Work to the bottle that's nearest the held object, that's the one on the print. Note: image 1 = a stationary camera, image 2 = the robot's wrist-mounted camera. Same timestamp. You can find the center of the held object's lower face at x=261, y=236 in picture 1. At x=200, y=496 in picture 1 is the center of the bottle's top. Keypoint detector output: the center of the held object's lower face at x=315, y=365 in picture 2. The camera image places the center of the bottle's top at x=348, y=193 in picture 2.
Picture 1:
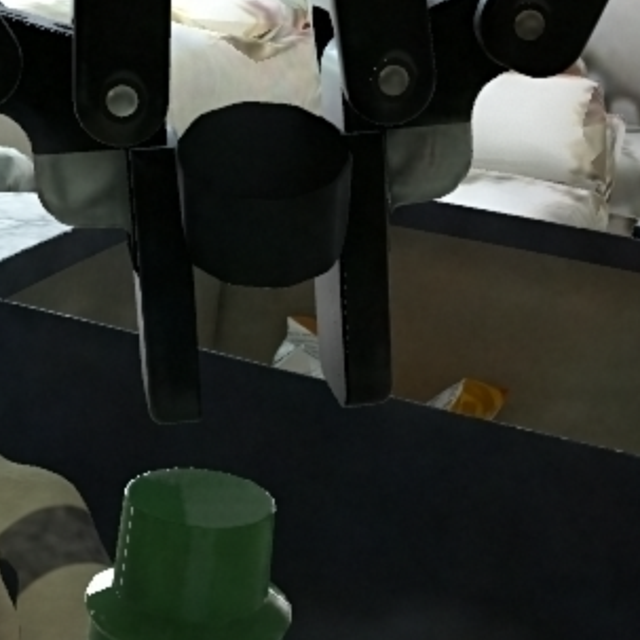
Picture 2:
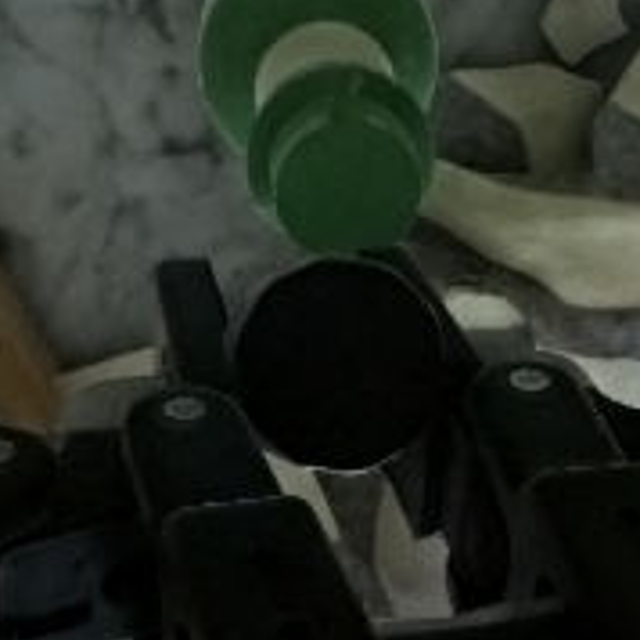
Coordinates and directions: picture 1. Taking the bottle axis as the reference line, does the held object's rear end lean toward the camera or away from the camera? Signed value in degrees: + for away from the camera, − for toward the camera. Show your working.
If it were straight, the held object would be seen about 77° from end-on
It's seen about 51° from end-on
Its rear end leans 77 - 51 = 26° toward the camera, so its leading end points away from the camera
=> -26
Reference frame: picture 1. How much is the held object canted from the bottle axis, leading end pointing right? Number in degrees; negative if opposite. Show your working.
Leading end at x=261, y=236
10 mm back along its center line: x=263, y=176
If it were straight, that would be at x=270, y=163
The difference has a component of 5.2 px left
At about 7.63 px/mm, that's 5.2 / 7.63 = 0.7 mm
Its rear end leans asin(0.7 / 10) = 4° that way, so its leading end points right
=> +4
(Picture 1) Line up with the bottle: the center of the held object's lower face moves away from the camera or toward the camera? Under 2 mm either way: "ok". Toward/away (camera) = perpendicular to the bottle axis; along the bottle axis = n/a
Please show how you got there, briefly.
Picture 1: leading end at x=261, y=236, bottle at x=200, y=496
Picture 2: leading end at x=315, y=365, bottle at x=348, y=193
Let g be the gap along the axis, d the offset away from picture 1's camera, and s the offset to the right in picture 1
s ≈ 4.1 mm
In picture 1 it looks 35.0 mm out along the axis: 0.92 g + 0.38 d = 35.0
In picture 2 it looks 18.1 mm out along the axis: 0.32 g + 0.88 d - 0.35 s = 18.1
Solving: g = 34.0 mm, d = 9.8 mm
=> Toward
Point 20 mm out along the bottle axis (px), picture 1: x=216, y=353
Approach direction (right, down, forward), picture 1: [-0.12, 0.96, 0.24]
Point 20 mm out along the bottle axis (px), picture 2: x=359, y=245
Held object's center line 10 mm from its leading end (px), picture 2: x=332, y=366
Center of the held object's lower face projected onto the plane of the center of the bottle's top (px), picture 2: x=305, y=258
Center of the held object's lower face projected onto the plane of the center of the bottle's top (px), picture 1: x=233, y=472
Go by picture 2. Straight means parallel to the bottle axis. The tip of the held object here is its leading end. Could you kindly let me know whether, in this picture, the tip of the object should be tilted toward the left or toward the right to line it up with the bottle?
The tip should be tilted toward the right.
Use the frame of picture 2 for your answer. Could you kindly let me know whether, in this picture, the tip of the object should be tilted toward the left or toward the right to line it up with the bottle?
The tip should be tilted toward the right.
